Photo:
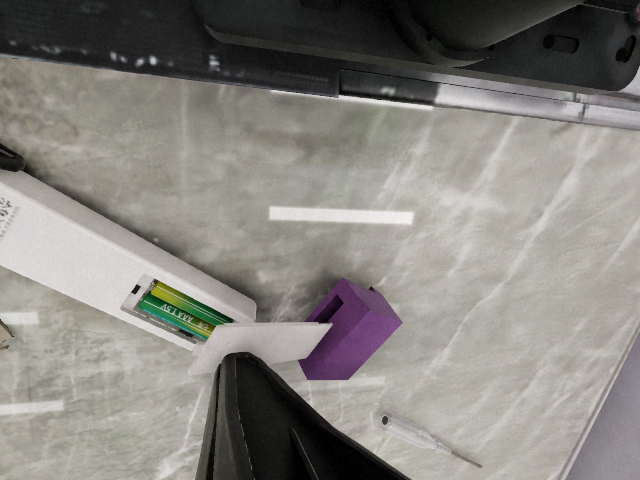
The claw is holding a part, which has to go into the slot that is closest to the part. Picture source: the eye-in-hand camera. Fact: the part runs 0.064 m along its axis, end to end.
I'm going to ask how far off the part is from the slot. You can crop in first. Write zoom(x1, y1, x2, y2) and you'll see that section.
zoom(150, 260, 360, 470)
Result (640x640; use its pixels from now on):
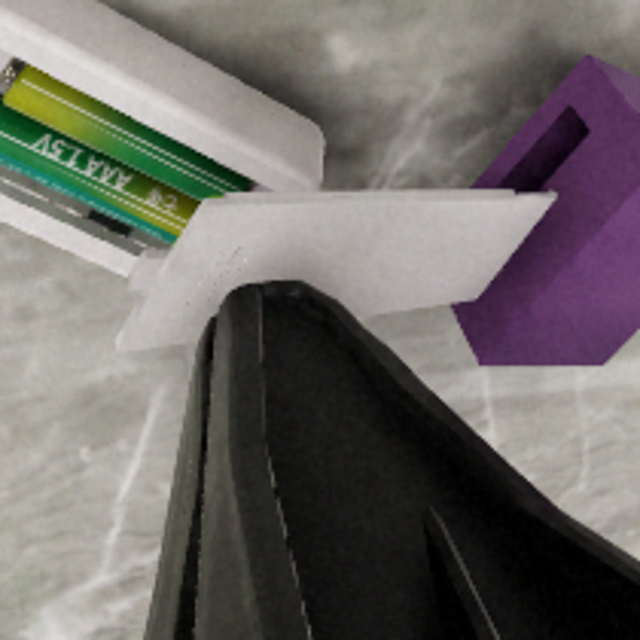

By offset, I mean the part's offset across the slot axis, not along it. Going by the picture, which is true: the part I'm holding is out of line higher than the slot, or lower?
lower

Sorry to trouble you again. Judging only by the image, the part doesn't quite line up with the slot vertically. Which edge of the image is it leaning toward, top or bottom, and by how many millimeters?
Bottom, 11.2 mm

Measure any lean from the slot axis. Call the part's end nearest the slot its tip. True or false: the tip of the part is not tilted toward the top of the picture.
False

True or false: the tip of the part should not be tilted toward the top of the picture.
True

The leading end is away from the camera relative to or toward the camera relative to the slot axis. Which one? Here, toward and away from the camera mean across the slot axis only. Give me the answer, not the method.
Toward

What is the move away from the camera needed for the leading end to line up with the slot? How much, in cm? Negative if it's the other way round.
0.28

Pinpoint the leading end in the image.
[517, 245]

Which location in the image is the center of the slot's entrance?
[528, 176]

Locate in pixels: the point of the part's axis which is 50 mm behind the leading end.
[247, 268]

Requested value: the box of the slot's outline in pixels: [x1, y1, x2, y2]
[469, 103, 591, 248]

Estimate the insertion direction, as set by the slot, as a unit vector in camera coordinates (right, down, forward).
[0.62, 0.36, 0.70]

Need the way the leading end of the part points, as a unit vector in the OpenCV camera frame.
[0.65, 0.21, 0.73]

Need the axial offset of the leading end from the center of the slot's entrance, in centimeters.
0.27 cm

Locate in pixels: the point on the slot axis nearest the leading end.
[518, 173]

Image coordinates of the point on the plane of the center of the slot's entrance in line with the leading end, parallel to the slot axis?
[527, 247]

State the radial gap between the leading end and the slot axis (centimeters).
1.16 cm
